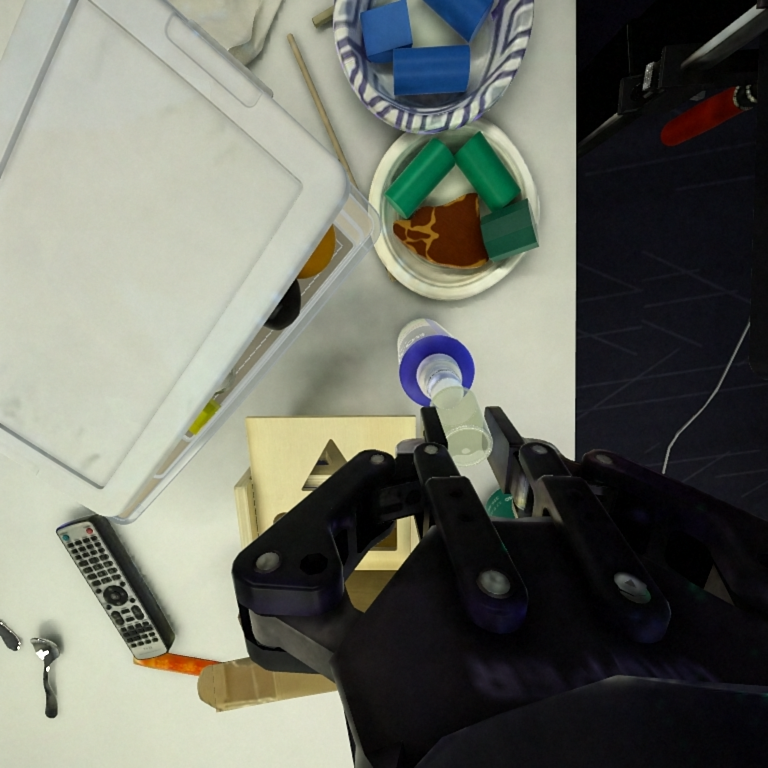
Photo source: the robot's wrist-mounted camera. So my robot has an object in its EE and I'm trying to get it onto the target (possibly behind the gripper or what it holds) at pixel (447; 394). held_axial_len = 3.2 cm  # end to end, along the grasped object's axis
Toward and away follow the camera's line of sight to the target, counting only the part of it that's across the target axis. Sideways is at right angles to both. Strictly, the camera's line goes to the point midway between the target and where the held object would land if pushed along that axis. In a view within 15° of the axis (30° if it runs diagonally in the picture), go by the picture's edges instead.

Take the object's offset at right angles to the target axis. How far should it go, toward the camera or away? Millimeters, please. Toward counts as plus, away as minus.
+2.2 mm
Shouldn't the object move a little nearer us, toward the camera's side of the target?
Yes
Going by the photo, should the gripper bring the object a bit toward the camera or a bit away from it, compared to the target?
A bit toward the camera, 2.2 mm.
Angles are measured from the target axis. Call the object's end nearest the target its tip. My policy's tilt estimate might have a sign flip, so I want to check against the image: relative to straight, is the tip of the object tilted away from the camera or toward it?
The tip is tilted toward the camera.
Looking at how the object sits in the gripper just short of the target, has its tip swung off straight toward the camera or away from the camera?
Its tip has swung 12.4° toward the camera.
